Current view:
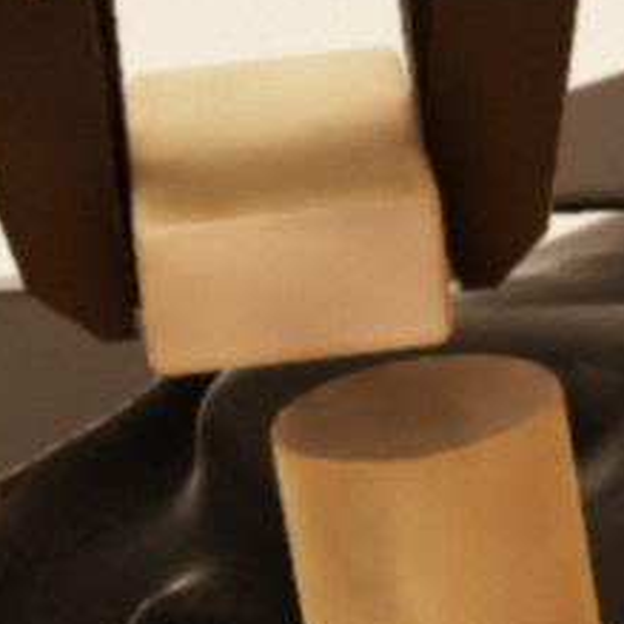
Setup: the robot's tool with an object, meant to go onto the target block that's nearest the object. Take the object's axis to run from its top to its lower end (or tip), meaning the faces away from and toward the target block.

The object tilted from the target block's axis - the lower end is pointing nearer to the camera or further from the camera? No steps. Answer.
nearer

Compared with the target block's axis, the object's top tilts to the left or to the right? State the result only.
right

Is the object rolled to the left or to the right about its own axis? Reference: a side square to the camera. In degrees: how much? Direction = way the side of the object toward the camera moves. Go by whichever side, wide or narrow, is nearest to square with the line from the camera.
right, 0.7 degrees

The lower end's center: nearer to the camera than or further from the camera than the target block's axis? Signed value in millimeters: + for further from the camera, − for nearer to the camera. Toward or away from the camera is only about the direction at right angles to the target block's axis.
10

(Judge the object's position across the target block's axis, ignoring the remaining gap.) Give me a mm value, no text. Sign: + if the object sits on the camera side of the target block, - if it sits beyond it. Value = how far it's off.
-10

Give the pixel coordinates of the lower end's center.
(289, 278)

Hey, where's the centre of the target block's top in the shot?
(415, 406)

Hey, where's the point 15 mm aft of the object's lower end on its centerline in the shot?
(273, 133)

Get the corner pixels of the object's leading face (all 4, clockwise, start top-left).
(140, 216), (413, 184), (455, 347), (151, 382)

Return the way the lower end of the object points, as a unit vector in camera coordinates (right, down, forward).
[0.10, 0.95, 0.31]

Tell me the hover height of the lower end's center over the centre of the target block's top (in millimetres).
12 mm

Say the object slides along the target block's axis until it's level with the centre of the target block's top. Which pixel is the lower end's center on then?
(309, 391)
